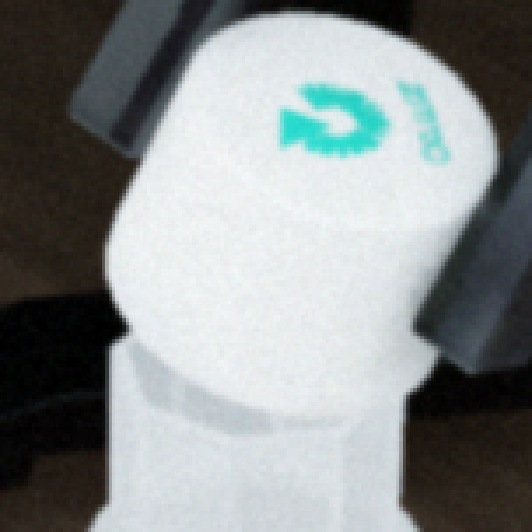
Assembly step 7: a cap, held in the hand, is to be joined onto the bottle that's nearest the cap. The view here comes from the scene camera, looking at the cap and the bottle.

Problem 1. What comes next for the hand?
Swing the cap's back end 14° left and 9° to the far side, pivoting on its lower end. Move the cap 1.4 mm left and 2.2 mm to the near side. Then slide it straight on.
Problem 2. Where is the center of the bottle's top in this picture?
[257, 365]
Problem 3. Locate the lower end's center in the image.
[274, 297]
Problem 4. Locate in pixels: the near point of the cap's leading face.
[263, 413]
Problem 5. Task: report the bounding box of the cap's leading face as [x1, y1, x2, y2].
[104, 179, 440, 419]
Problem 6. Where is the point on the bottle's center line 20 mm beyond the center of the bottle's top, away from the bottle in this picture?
[263, 183]
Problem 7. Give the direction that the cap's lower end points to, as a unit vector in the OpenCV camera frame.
[-0.32, 0.68, 0.66]
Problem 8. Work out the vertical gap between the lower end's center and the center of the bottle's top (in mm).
6.3
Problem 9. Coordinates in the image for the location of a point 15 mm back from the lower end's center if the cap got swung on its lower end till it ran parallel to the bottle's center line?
[278, 160]
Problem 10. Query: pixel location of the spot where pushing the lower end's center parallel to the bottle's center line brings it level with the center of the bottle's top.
[272, 353]
